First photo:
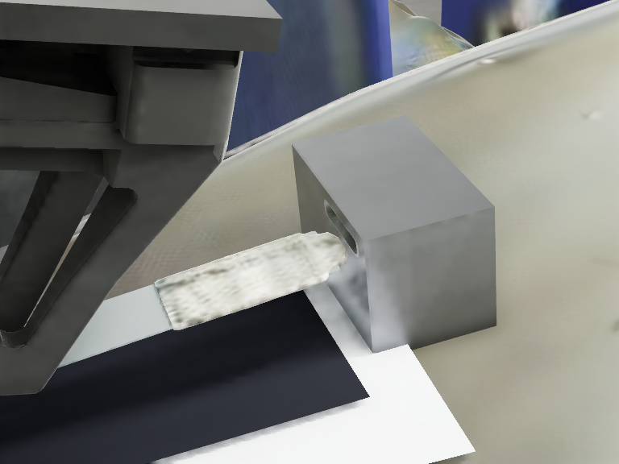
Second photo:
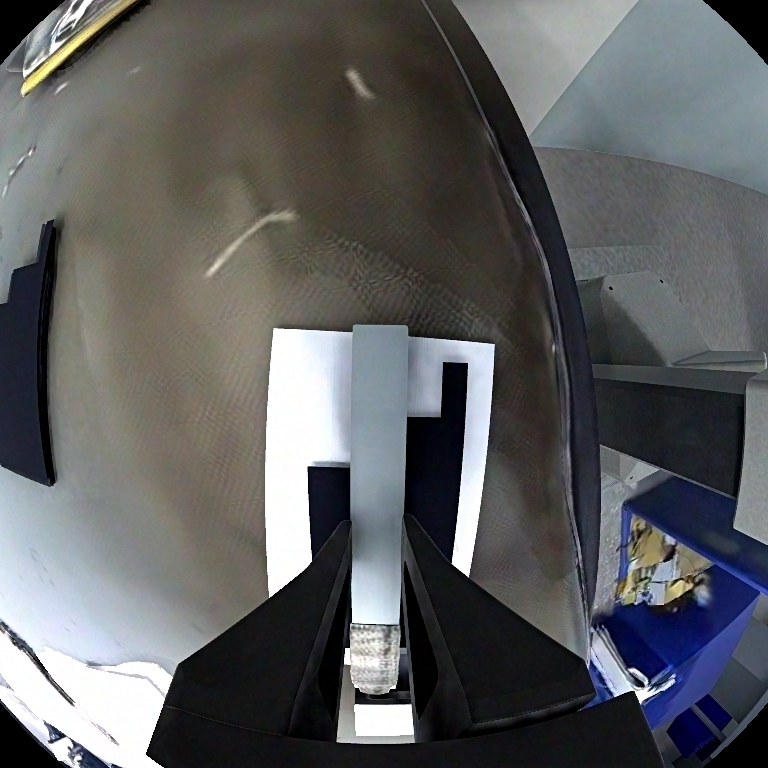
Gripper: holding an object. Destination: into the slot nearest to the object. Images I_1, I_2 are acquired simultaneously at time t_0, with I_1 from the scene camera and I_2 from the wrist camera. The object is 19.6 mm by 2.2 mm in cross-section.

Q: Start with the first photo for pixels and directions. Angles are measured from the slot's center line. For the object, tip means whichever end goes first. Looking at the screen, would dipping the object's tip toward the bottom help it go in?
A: Yes
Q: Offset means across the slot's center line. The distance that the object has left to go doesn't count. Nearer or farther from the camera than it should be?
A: nearer
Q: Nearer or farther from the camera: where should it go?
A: farther
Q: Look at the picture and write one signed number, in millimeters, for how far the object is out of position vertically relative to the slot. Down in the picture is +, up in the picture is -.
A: +4.3 mm
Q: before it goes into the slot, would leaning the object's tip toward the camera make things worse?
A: yes
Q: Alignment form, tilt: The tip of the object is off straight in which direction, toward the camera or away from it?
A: The tip is off straight by 2° toward the camera.
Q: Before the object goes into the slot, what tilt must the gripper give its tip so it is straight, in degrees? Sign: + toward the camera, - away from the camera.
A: -2°
